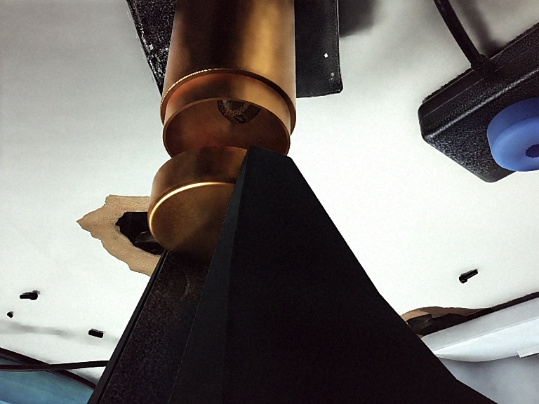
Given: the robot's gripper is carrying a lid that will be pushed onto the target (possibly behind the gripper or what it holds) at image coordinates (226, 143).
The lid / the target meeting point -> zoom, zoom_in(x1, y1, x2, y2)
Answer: zoom_in(40, 0, 310, 270)
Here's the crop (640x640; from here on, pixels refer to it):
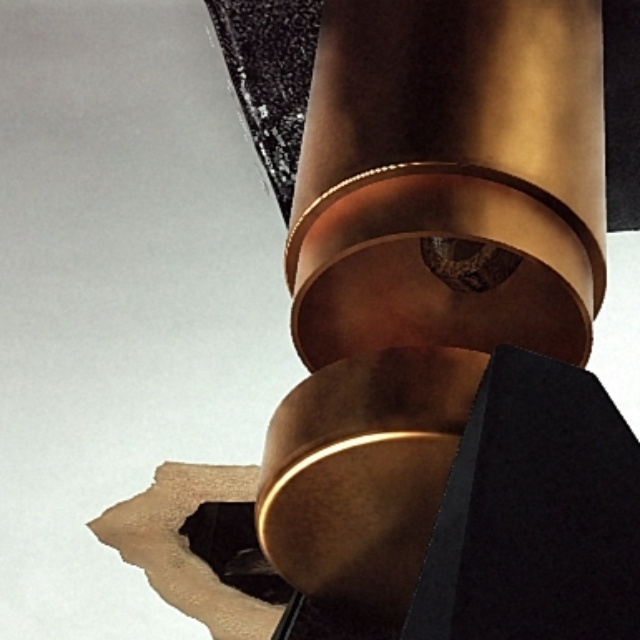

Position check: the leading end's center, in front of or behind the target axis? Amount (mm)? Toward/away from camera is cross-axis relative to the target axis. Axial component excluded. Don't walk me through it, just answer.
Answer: 6.6 mm behind

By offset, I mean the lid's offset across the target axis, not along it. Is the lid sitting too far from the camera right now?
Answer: Yes

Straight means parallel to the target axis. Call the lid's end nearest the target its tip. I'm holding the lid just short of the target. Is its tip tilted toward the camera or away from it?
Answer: Away from the camera.

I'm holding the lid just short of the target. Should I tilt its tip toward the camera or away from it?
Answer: Toward the camera.

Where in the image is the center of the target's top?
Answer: (442, 339)

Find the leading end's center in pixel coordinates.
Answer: (433, 459)

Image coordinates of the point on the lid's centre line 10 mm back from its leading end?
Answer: (428, 540)

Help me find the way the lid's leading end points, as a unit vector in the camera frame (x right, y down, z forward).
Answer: [0.00, -0.78, 0.62]

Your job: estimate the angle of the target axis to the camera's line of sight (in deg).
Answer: 50

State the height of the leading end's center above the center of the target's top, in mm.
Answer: 10.2

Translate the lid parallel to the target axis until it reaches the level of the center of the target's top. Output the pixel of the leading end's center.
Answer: (438, 380)

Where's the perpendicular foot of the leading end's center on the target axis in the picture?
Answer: (436, 420)
